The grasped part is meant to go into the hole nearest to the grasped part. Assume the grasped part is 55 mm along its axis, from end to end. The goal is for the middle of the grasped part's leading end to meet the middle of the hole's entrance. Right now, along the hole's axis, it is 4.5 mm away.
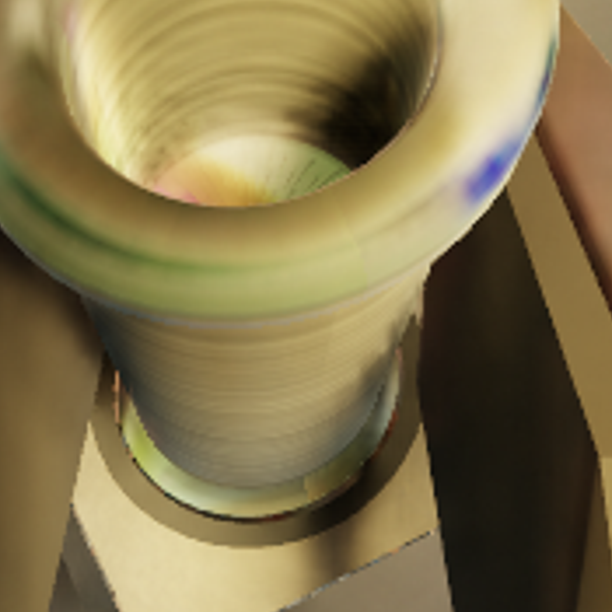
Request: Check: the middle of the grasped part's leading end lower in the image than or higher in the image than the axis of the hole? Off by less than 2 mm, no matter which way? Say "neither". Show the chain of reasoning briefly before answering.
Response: Leading end at (257, 381), hole at (260, 383)
Gap along the axis ≈ 4.5 mm
Pushed straight in, it lands at (253, 384)
Its miss has a component of 0.6 px down in the image
Scale that way ≈ 13.24 px/mm
Offset = 0.6 / 13.24 = 0.0 mm
So: neither
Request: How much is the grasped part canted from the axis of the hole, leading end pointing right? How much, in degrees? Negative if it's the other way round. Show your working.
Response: Leading end at (257, 381)
50 mm back along its center line: (216, 133)
If it were straight, that would be at (345, 318)
The difference has a component of 126.8 px left
At about 28.59 px/mm, that's 126.8 / 28.59 = 4.4 mm
Its back end leans asin(4.4 / 50) = 5° that way, so its leading end points right
So: 5
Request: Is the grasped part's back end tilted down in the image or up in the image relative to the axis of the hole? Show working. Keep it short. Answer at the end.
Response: Leading end at (257, 381)
50 mm back along its center line: (216, 133)
If it were straight, that would be at (345, 318)
The difference has a component of 187.0 px up in the image
At about 28.28 px/mm, that's 187.0 / 28.28 = 6.6 mm
Its back end leans asin(6.6 / 50) = 8° that way, so its leading end points down in the image
So: Up
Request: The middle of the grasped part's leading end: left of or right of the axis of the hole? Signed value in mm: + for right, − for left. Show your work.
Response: Leading end at (257, 381), hole at (260, 383)
Gap along the axis ≈ 4.5 mm
Pushed straight in, it lands at (253, 384)
Its miss has a component of 6.3 px left
Scale that way ≈ 13.13 px/mm
Offset = 6.3 / 13.13 = 0.5 mm
So: -0.5
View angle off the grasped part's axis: 10 degrees
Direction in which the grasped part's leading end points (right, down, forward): [0.03, 0.29, 0.96]
